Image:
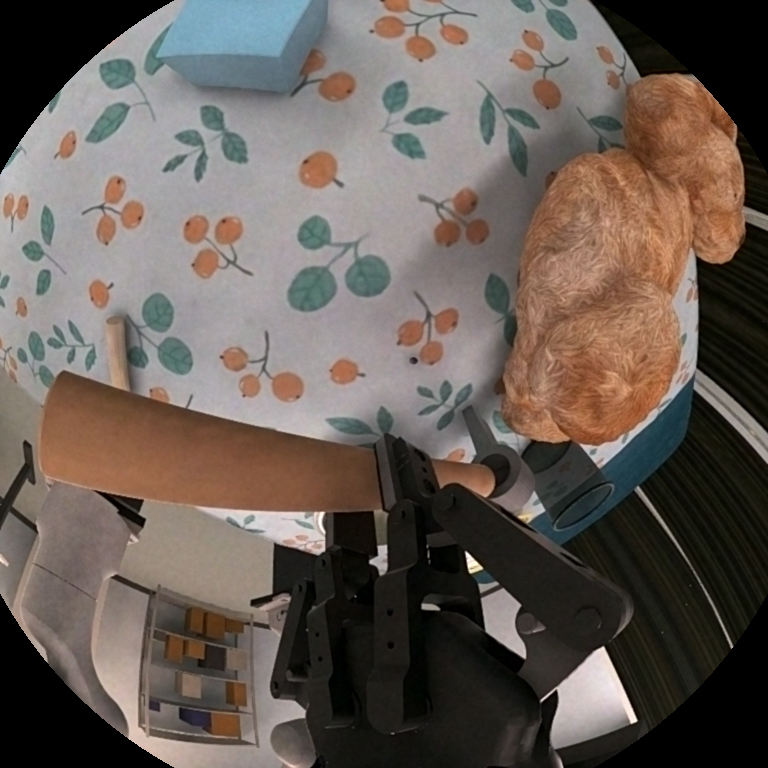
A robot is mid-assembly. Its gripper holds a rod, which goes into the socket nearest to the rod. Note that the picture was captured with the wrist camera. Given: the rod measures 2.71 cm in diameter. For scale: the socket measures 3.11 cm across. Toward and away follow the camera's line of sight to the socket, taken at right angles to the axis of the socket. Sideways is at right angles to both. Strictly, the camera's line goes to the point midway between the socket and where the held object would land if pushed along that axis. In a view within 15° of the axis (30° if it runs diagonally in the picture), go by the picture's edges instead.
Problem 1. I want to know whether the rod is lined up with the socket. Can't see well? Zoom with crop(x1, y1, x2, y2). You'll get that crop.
crop(420, 400, 590, 570)
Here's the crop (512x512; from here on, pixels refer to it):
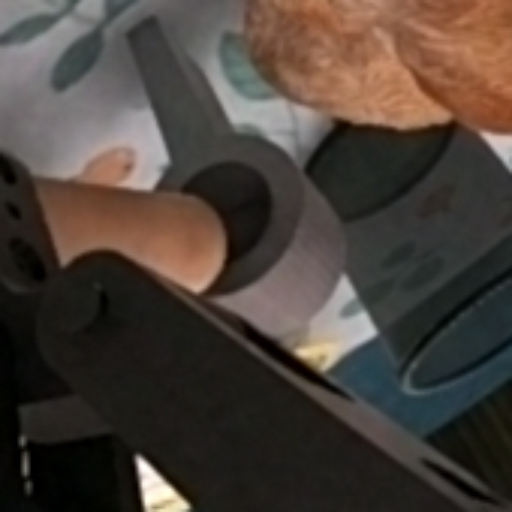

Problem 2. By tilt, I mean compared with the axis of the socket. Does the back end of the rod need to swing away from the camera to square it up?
Yes

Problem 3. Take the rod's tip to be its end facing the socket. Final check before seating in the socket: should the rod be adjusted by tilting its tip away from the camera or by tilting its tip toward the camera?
It should be adjusted by tilting its tip 16.6° toward the camera.

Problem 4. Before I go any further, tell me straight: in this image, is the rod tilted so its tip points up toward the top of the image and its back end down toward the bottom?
Yes

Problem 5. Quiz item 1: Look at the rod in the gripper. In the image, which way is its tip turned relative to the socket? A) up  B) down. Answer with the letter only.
A

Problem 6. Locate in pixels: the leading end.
(178, 246)

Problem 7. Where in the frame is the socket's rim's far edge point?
(183, 184)

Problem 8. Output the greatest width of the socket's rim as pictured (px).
116 px

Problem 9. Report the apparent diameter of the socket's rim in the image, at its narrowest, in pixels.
94 px

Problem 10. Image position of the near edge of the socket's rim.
(257, 244)

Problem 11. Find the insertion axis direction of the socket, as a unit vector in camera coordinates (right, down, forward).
[0.65, 0.56, 0.51]

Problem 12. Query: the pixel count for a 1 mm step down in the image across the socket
3.7

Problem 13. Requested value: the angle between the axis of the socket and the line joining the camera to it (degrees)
32.6 degrees

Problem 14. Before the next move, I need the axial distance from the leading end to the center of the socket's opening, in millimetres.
10.6 mm

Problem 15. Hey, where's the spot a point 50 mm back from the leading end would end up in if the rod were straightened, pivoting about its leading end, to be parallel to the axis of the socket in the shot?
(81, 169)

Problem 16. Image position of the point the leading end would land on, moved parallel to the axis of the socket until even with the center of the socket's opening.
(194, 259)
